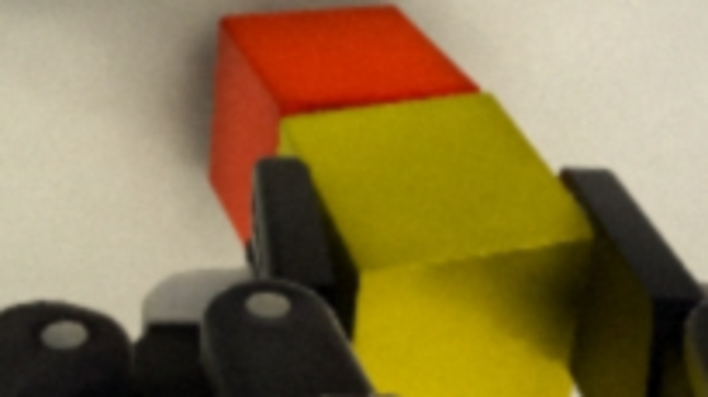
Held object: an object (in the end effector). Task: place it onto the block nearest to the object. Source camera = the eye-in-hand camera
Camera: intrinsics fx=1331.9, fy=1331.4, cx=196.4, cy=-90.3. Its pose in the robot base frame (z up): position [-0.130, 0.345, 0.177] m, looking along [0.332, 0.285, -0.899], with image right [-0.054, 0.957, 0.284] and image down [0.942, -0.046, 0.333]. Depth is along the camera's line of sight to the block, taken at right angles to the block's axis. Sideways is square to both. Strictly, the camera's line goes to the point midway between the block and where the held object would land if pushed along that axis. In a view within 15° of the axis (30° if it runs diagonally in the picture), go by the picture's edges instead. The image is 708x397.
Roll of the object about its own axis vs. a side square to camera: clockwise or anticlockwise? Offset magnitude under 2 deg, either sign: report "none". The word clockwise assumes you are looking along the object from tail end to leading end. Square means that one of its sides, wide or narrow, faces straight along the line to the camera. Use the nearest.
clockwise

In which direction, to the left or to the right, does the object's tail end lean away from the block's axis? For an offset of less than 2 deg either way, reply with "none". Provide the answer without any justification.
left

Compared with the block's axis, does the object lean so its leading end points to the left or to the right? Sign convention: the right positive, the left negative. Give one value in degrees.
6

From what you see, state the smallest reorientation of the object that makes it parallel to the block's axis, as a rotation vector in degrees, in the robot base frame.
[-2, -6, 0]

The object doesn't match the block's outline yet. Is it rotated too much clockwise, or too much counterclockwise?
It's rotated too much counterclockwise.

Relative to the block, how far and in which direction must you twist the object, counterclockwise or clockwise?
Twist it 4° clockwise.

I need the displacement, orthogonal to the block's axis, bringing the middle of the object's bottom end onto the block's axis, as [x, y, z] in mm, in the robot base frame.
[2.1, 1.8, 0.0]

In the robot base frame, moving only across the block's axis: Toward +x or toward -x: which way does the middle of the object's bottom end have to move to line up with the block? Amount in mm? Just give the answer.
2 mm +x

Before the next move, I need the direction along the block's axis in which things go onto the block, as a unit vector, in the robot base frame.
[0.00, 0.00, -1.00]

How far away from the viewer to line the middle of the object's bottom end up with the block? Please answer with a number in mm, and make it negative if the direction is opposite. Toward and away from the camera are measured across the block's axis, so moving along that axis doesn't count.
3

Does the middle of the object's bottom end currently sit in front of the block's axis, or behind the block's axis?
in front

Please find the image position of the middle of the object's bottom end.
(377, 195)

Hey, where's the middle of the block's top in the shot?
(376, 193)

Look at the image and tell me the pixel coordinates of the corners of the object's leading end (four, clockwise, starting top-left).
(278, 115), (491, 89), (465, 267), (268, 298)

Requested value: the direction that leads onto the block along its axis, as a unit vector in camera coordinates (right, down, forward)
[-0.28, -0.33, 0.90]

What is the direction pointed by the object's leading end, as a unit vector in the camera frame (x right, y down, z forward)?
[-0.24, -0.43, 0.87]

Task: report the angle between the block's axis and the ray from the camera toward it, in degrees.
40

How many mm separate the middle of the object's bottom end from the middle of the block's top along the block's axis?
4 mm

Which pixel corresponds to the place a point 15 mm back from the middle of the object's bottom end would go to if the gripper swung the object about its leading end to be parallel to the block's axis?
(426, 259)

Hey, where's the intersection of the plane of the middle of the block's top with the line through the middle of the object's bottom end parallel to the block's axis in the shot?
(366, 181)

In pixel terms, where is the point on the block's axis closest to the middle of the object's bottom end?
(388, 207)
